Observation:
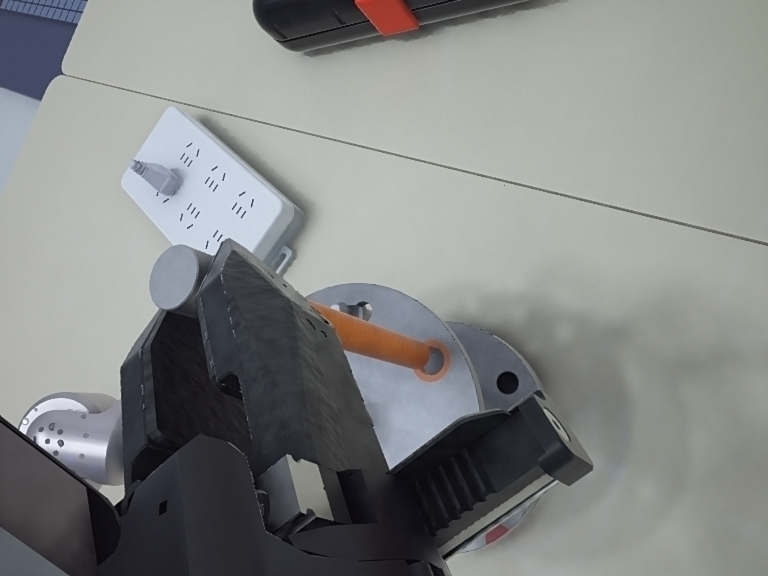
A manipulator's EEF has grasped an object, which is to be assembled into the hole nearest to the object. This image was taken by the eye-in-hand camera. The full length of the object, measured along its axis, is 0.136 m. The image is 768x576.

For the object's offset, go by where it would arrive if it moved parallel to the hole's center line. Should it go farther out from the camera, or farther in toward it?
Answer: Farther in toward the camera, 2.8 mm.
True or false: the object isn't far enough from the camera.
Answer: False
